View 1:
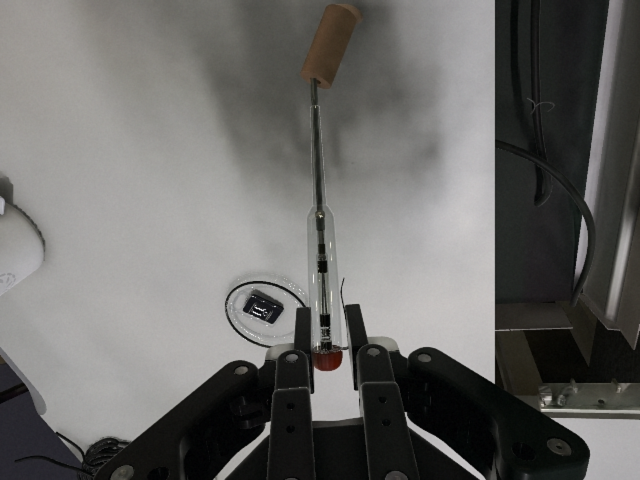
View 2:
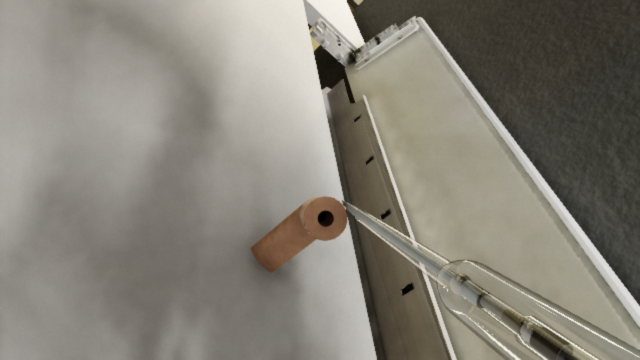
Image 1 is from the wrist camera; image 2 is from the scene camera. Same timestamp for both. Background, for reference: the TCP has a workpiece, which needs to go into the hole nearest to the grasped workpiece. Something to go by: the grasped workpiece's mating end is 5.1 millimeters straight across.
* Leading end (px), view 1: [313, 78]
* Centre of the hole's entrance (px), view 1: [315, 80]
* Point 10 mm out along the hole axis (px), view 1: [307, 99]
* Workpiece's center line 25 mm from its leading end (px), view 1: [316, 130]
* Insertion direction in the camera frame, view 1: [0.37, -0.93, -0.05]
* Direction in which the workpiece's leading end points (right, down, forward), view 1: [-0.05, -1.00, -0.02]
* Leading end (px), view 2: [343, 203]
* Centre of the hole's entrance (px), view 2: [325, 218]
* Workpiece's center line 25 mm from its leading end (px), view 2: [376, 226]
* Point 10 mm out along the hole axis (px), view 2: [328, 220]
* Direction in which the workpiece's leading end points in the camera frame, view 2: [-0.39, -0.25, 0.89]
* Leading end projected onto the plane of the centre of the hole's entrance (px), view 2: [342, 203]
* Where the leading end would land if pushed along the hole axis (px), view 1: [315, 74]
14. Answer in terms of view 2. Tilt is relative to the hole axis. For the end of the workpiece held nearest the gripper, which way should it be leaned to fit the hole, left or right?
left
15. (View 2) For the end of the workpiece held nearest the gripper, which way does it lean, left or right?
right
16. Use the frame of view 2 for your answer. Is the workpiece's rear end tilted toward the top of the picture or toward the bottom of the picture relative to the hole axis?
Down
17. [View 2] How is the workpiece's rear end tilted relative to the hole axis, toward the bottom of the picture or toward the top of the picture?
Down
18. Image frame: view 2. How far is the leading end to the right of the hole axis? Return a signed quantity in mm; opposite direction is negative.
6
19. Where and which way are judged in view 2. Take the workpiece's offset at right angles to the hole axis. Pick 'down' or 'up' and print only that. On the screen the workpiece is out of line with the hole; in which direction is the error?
up
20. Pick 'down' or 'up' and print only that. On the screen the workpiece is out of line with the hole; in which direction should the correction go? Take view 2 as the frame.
down
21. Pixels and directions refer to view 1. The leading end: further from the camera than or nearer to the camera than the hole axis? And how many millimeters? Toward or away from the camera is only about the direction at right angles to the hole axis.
Nearer, 9 mm
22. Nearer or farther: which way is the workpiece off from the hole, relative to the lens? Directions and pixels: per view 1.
Nearer
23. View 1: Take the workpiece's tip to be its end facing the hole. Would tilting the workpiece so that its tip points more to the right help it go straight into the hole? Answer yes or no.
yes
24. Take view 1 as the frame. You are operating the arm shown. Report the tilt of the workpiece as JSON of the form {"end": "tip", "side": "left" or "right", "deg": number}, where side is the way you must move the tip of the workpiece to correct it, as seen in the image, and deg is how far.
{"end": "tip", "side": "right", "deg": 24}
